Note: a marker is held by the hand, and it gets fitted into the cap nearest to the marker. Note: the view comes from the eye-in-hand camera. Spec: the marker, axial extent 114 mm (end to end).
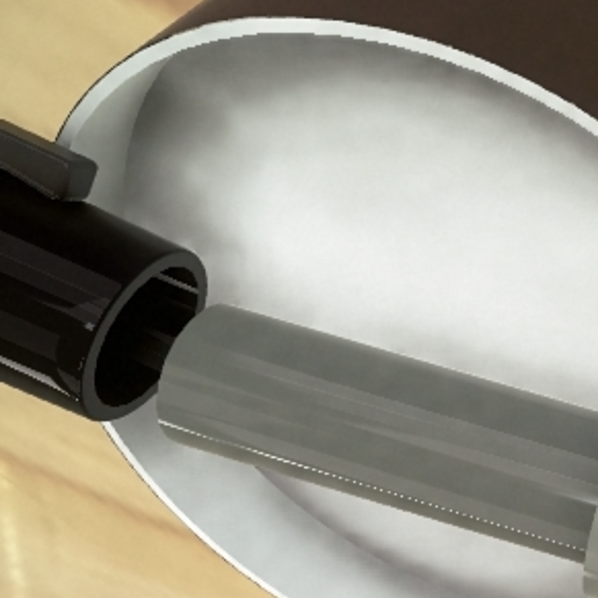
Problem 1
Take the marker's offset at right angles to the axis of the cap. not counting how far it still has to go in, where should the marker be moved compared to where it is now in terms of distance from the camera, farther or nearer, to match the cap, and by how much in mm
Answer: farther, 6.4 mm
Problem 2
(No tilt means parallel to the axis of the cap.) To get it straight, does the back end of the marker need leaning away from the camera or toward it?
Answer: Away from the camera
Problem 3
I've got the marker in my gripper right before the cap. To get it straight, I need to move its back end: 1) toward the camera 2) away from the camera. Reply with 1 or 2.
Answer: 2
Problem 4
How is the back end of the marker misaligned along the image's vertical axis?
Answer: Tilted up
